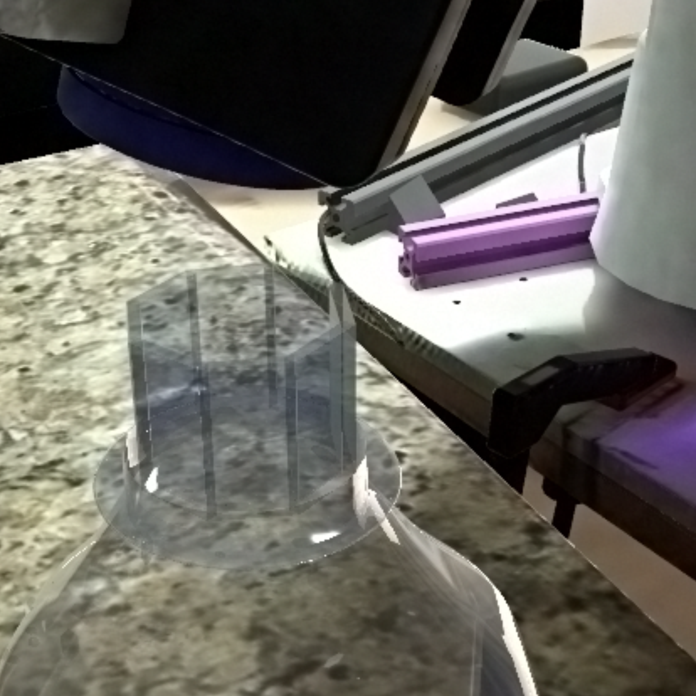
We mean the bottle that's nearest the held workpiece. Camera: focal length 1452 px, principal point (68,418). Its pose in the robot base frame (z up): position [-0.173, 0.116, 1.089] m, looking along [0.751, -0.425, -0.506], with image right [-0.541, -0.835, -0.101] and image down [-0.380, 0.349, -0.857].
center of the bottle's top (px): (237,312)
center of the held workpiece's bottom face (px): (207,128)
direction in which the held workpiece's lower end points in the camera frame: [-0.19, 0.85, 0.49]
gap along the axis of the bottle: 19 mm
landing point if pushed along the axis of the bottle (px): (217,310)
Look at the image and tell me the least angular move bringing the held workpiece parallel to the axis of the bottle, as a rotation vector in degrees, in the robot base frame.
[-14, 9, 0]
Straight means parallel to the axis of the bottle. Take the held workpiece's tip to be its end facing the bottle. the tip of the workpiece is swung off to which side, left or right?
left
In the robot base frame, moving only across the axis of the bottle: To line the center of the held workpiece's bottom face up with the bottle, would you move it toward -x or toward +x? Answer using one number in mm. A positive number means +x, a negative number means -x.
-2
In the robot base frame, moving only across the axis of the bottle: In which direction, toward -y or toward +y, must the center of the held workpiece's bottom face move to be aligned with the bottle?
-y
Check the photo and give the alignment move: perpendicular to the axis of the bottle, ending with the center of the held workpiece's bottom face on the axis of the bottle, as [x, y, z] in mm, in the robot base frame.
[-1.8, -1.1, 0.0]
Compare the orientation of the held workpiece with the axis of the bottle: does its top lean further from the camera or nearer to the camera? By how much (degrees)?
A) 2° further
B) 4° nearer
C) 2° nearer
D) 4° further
A
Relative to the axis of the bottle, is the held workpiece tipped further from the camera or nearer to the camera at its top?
further
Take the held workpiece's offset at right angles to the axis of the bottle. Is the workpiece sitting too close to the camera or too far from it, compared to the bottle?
Too far
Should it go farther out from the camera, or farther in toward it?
Farther in toward the camera, 1 mm.
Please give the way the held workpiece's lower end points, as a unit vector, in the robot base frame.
[0.15, 0.24, -0.96]
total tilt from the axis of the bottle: 17°
